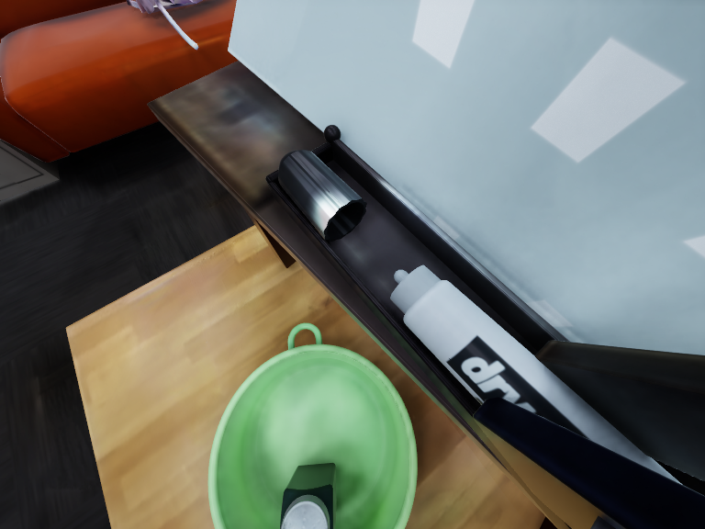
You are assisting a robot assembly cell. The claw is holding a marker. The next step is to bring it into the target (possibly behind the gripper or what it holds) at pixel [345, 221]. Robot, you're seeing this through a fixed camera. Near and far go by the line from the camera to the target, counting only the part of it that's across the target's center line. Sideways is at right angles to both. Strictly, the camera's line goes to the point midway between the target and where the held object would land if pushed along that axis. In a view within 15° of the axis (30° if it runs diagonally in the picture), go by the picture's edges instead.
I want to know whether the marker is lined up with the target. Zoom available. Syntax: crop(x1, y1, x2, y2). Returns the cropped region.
crop(290, 130, 620, 460)
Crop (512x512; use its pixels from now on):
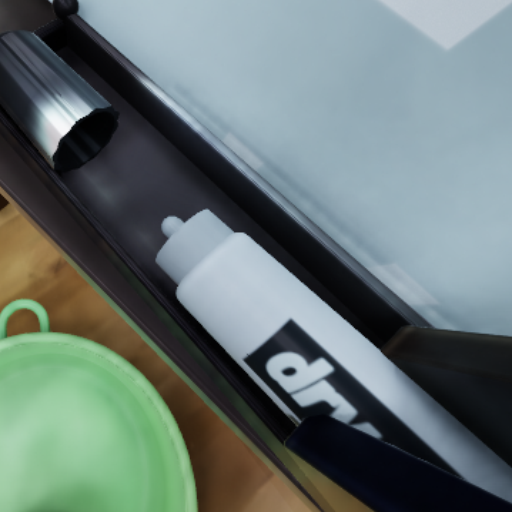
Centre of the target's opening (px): (86, 141)
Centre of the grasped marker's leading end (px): (164, 219)
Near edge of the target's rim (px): (74, 127)
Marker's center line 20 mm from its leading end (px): (243, 294)
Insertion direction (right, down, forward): [-0.63, -0.71, 0.31]
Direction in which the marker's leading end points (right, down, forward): [-0.63, -0.66, 0.41]
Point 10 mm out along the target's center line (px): (116, 172)
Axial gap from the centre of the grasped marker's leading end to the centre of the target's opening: 23.7 mm
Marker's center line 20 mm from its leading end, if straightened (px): (239, 297)
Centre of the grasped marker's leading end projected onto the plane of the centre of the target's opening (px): (90, 141)
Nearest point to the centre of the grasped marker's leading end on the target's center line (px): (161, 220)

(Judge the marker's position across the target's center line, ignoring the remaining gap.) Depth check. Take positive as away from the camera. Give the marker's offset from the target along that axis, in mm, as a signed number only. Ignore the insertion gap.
+1.6

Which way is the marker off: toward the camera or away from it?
Away from the camera, 1.6 mm.

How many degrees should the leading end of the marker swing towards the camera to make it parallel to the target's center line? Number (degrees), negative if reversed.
6

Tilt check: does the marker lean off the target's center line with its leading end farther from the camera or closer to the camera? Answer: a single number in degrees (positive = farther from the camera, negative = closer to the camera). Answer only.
6
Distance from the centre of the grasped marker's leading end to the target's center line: 1.7 mm
